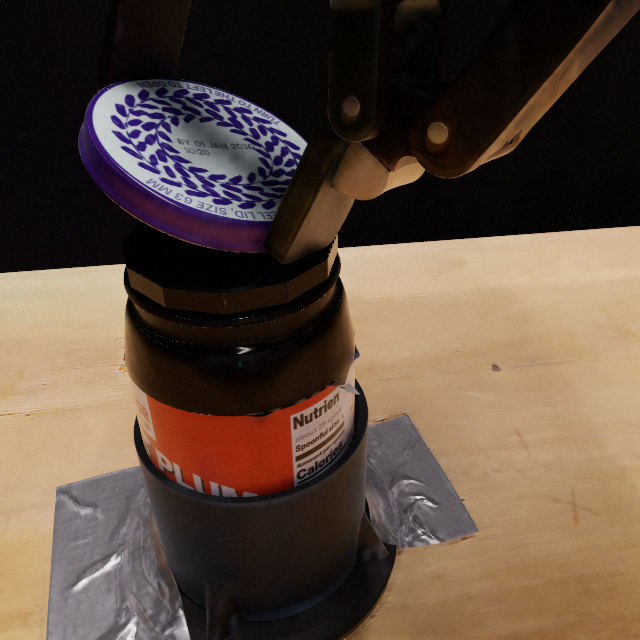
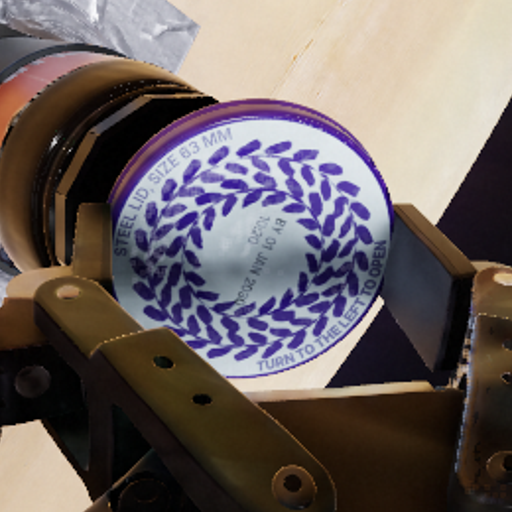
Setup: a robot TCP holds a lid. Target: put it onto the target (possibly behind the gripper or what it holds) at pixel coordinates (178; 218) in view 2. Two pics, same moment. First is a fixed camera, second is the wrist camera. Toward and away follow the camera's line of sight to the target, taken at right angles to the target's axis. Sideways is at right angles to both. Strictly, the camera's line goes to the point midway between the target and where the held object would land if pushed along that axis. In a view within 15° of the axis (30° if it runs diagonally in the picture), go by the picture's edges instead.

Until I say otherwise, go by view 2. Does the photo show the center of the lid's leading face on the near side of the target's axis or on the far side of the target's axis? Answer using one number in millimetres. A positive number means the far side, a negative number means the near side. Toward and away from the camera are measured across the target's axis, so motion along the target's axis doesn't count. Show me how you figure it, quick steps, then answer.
View 2: leading end at (248, 241), target at (178, 218)
View 1: leading end at (209, 169), target at (230, 236)
Let g be the gap along the axis, d the offset away from view 2's camera, and s the offset downward in view 2
s ≈ -2.4 mm
In view 2 it looks 16.5 mm out along the axis: 0.55 g + 0.83 d + 0.01 s = 16.5
In view 1 it looks 18.5 mm out along the axis: 0.89 g + 0.44 d + 0.08 s = 18.5
Solving: g = 16.6 mm, d = 8.9 mm
So: +8.9

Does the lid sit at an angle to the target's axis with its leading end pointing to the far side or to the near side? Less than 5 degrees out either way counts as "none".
far side

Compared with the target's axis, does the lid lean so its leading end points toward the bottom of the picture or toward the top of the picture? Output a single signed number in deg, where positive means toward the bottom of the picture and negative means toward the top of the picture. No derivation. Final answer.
-19
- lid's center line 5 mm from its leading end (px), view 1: (214, 154)
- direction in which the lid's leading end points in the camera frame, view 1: [-0.38, 0.66, 0.64]
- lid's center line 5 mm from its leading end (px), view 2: (252, 251)
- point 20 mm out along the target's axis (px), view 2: (224, 241)
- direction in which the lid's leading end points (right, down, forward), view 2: [0.02, -0.35, 0.94]
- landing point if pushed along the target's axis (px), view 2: (210, 223)
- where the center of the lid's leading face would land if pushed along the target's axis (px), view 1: (215, 224)

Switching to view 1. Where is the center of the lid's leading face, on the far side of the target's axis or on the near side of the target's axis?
far side
